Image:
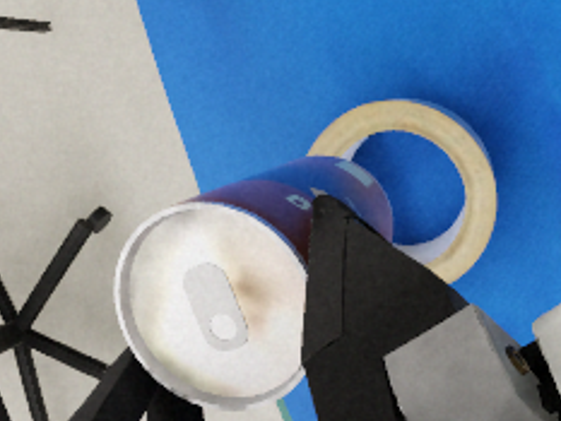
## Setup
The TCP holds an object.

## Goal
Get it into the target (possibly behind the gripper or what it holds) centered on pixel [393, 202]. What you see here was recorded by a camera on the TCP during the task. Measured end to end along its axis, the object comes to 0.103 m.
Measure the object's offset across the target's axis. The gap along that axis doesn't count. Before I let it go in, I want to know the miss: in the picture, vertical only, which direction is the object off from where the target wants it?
Up
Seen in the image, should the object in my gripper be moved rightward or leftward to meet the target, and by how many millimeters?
Rightward, 10.1 mm
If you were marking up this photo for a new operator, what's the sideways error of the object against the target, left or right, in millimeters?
Left, 10.1 mm
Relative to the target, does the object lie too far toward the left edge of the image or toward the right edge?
It lies too far toward the left edge.
